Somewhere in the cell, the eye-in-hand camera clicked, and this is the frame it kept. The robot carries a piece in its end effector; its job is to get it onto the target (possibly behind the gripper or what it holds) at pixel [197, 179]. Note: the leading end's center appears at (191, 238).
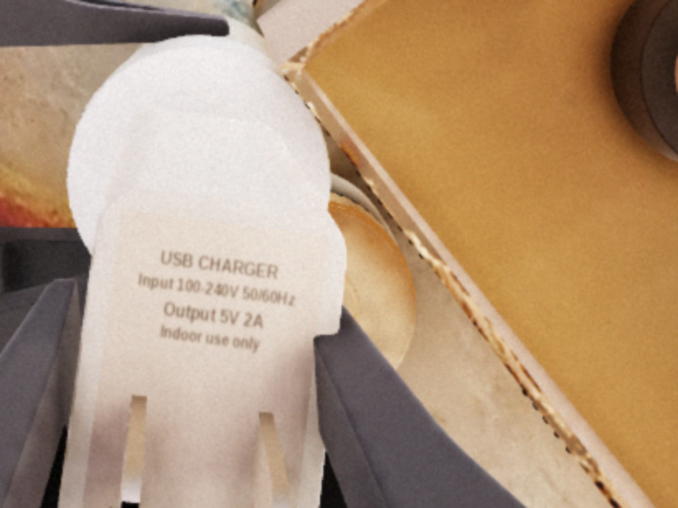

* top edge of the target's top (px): (197, 46)
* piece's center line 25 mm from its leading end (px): (196, 302)
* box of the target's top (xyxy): [69, 48, 327, 313]
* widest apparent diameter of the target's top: 269 px
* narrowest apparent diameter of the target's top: 259 px
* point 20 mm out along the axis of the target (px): (194, 210)

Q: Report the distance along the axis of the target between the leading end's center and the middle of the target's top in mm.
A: Can't tell exactly from nearly end-on: about 20 to 38 mm. A side view would settle it.
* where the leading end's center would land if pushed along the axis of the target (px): (196, 191)

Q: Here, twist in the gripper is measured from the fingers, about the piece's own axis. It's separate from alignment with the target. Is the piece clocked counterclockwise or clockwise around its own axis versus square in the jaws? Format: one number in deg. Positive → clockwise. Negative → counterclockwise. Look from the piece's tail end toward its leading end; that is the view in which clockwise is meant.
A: 9

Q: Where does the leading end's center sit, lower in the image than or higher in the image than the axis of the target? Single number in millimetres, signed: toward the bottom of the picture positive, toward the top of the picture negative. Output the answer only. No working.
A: 2

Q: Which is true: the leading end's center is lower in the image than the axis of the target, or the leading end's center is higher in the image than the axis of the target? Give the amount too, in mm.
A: 2 mm lower

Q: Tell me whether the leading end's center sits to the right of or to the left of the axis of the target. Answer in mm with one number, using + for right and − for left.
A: 0

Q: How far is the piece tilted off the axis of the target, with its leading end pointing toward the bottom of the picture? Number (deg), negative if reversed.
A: 0

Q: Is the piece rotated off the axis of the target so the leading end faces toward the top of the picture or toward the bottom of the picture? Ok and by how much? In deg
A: 0 degrees
